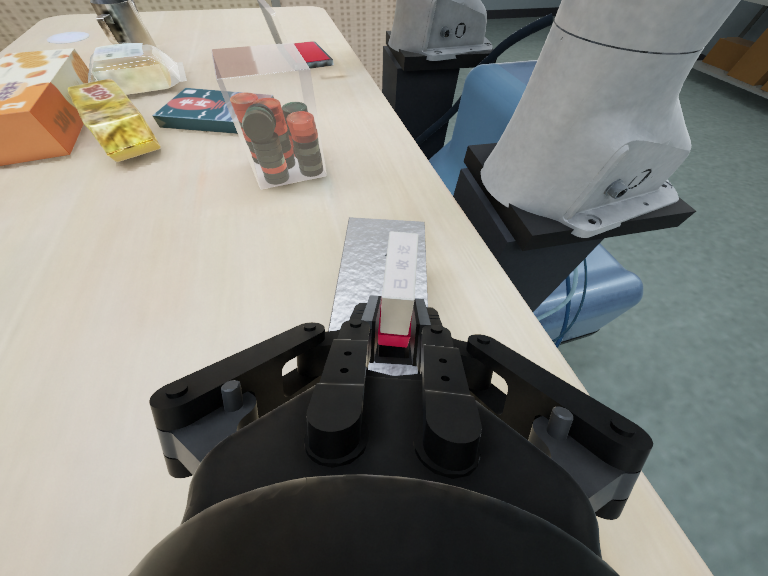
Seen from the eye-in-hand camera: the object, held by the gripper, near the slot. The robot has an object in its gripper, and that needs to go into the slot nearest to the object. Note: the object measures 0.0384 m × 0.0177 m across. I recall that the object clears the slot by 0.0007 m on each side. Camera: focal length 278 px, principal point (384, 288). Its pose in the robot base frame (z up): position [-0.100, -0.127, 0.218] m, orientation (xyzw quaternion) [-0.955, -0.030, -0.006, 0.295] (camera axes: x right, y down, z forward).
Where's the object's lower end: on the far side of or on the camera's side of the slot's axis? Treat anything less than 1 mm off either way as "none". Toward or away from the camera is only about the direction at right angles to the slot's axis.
far side

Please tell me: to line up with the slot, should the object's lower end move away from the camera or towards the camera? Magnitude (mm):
4.1 mm towards

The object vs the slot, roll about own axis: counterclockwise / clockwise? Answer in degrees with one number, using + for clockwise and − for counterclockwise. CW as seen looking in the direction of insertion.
3

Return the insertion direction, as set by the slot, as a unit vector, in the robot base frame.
[0.00, 0.00, -1.00]

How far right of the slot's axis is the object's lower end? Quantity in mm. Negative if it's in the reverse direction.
-0.5

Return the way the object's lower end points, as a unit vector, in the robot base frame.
[0.02, 0.15, -0.99]

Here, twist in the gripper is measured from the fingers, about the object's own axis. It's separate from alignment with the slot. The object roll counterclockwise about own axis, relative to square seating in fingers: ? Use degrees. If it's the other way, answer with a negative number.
-2

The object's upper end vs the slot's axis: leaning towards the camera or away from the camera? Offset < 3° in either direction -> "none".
towards

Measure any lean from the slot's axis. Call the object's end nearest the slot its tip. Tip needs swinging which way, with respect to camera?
Toward the camera.

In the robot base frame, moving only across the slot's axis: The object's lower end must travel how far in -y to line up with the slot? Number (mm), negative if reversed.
4.1

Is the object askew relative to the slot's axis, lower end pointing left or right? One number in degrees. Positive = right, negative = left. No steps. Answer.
0

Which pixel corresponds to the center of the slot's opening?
(394, 327)

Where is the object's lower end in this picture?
(395, 316)

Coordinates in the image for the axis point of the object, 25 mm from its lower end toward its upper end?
(397, 300)

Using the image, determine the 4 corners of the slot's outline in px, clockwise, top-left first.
(381, 300), (409, 302), (409, 358), (377, 356)

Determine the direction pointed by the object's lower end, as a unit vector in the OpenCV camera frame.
[0.00, 0.44, 0.90]

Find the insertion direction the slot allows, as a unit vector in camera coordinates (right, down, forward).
[-0.03, 0.56, 0.83]

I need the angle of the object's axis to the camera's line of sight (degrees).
20

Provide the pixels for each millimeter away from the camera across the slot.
1.4

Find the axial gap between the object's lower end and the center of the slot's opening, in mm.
7.7

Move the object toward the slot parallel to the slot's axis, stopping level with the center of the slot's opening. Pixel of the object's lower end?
(394, 322)
